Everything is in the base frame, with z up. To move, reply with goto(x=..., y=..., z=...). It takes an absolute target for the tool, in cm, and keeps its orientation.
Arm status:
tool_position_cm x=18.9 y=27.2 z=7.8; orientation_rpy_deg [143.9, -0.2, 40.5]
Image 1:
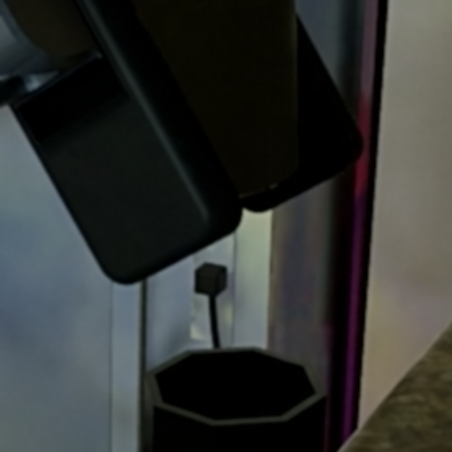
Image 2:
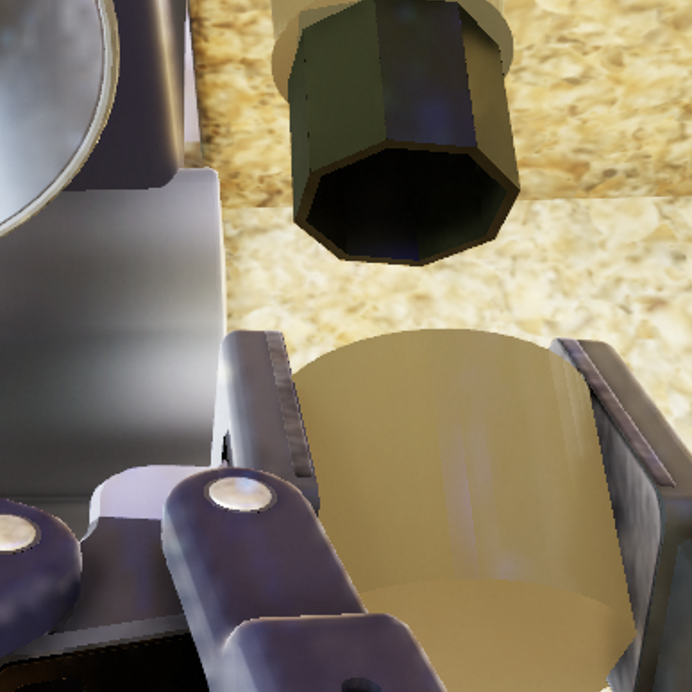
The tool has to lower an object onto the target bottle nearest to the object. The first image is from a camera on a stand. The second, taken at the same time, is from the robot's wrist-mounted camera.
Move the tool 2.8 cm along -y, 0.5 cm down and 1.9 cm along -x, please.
goto(x=17.0, y=24.4, z=7.3)
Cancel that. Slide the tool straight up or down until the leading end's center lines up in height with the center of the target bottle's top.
goto(x=18.9, y=27.2, z=4.6)
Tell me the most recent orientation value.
[143.9, -0.2, 40.5]
